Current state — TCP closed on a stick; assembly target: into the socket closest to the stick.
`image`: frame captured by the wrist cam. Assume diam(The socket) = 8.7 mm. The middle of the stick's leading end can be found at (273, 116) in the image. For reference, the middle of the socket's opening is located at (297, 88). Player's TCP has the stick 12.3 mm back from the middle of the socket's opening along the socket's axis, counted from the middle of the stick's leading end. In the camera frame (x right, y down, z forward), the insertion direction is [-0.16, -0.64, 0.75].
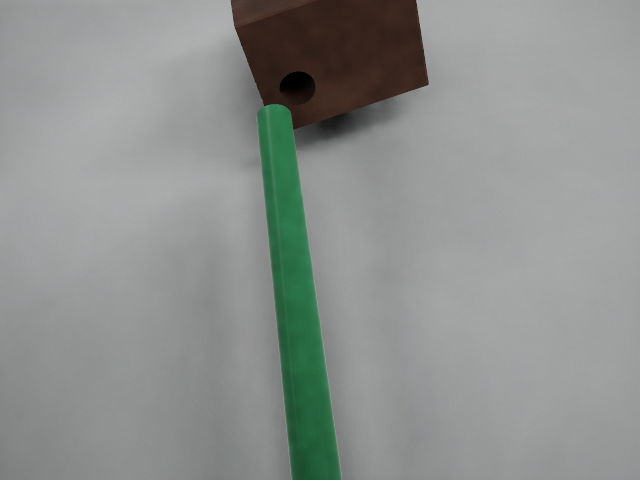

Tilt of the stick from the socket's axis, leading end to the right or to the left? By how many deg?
5 deg right
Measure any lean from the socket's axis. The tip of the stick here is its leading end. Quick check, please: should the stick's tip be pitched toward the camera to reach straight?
No
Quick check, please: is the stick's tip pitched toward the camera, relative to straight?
Yes
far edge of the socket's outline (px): (301, 104)
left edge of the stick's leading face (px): (256, 120)
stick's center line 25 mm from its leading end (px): (285, 208)
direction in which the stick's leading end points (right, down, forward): [-0.13, -0.85, 0.51]
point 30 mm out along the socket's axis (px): (317, 154)
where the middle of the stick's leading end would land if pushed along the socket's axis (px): (268, 92)
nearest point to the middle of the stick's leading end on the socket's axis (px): (304, 112)
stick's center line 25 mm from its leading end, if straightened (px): (287, 179)
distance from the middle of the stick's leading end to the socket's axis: 7 mm
